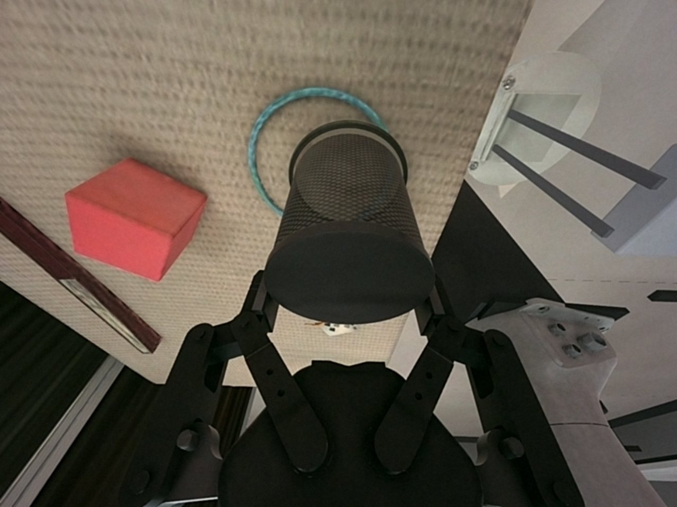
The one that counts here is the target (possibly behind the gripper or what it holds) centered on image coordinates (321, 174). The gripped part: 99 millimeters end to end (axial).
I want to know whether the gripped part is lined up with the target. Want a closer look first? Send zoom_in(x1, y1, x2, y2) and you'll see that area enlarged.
zoom_in(260, 0, 660, 400)
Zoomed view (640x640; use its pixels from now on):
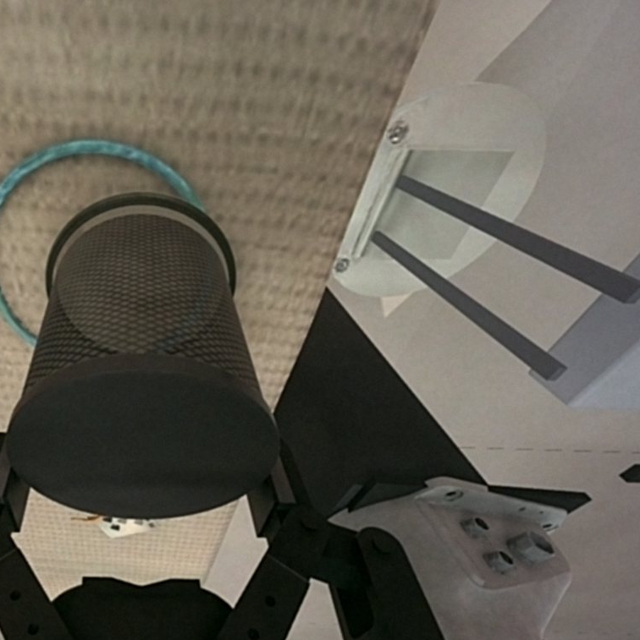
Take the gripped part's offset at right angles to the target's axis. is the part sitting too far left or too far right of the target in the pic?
too far right
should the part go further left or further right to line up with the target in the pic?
further left
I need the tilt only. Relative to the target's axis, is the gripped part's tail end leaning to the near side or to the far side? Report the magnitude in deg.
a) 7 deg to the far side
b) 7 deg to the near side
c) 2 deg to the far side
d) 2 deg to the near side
a
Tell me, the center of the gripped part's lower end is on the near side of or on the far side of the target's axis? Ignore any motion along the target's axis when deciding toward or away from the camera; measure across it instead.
Near side
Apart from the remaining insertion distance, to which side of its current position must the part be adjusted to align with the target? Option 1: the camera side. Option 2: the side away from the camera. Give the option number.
2
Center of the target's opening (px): (98, 278)
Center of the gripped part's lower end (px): (139, 289)
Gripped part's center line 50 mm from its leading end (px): (139, 360)
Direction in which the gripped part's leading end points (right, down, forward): [0.03, -0.76, 0.64]
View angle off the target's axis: 25 deg
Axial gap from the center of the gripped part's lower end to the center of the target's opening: 31.8 mm
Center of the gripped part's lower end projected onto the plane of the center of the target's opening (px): (139, 263)
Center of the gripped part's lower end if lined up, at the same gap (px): (93, 306)
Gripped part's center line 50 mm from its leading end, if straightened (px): (139, 348)
